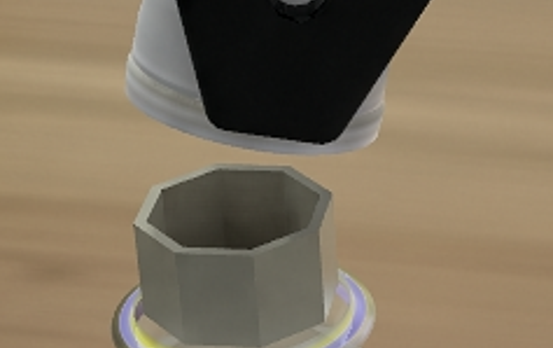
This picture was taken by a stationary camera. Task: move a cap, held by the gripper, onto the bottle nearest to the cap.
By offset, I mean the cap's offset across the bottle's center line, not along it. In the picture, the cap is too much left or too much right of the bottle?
Too much right
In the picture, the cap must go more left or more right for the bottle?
More left
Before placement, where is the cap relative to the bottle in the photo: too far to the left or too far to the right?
It's too far to the right.
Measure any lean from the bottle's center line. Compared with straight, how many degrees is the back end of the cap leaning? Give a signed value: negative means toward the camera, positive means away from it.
+8°
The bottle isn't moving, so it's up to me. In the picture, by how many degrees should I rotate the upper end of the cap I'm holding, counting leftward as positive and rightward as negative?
14°
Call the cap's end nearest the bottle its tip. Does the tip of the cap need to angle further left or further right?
Further right
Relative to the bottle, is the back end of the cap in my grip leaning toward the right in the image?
Yes
